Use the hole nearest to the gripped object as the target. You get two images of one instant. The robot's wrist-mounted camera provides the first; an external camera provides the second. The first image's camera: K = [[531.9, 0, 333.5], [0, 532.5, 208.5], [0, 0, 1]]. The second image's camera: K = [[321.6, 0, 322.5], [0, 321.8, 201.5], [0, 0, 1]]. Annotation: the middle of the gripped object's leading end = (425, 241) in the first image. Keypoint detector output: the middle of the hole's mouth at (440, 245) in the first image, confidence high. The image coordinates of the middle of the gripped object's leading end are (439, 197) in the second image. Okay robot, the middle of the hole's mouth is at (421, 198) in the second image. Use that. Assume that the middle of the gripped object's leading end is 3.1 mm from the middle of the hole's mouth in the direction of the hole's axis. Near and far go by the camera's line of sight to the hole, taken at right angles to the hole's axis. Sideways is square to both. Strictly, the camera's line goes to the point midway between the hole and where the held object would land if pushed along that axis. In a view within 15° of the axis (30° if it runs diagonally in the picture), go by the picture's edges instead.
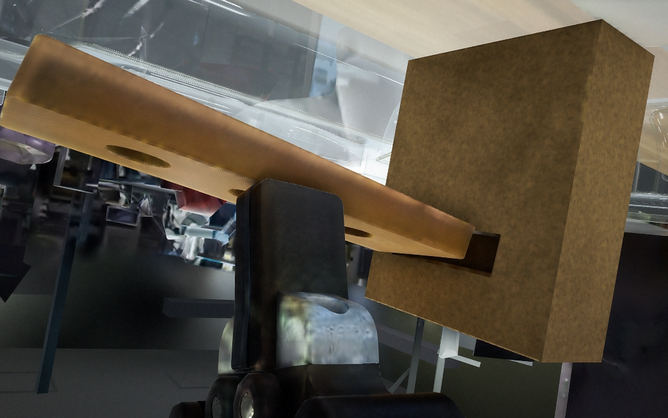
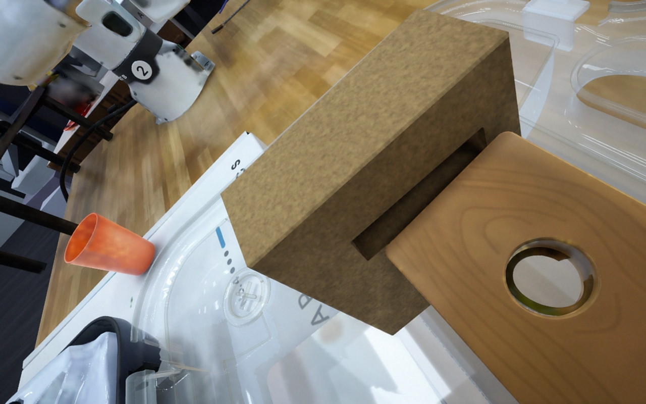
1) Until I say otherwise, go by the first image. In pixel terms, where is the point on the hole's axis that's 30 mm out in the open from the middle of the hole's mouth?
(365, 231)
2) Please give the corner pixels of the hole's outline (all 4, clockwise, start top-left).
(397, 218), (500, 234), (492, 278), (391, 253)
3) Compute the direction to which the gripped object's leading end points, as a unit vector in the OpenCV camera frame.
[0.80, 0.31, 0.52]
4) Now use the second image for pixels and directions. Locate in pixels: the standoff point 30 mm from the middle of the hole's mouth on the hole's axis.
(519, 287)
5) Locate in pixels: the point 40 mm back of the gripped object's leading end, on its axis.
(606, 332)
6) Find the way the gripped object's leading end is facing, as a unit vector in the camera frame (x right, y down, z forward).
[-0.54, -0.61, 0.59]
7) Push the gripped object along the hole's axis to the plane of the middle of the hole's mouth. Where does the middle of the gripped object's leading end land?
(431, 190)
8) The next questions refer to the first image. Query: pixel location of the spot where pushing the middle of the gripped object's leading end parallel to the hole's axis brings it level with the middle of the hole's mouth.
(432, 242)
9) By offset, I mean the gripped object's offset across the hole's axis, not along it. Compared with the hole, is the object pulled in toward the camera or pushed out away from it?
Pushed out
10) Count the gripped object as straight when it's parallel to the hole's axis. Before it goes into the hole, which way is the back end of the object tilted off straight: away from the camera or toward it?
The back end is tilted 3° away from the camera.
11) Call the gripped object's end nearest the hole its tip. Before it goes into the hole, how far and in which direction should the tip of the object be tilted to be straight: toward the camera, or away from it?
3° away from the camera
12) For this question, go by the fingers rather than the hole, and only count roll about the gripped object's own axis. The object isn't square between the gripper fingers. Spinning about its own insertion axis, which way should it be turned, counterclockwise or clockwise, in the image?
counterclockwise
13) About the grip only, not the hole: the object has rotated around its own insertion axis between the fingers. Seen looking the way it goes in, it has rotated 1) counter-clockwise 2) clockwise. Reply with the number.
2
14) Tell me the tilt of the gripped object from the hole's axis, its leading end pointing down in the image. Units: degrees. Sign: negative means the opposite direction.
8
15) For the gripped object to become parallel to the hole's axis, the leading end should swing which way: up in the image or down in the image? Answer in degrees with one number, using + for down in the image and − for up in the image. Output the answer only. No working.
-8
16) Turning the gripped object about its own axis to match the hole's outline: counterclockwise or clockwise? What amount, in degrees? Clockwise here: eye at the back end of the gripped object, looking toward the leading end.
Clockwise, 5 degrees
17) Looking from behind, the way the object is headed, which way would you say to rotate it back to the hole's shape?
Clockwise.
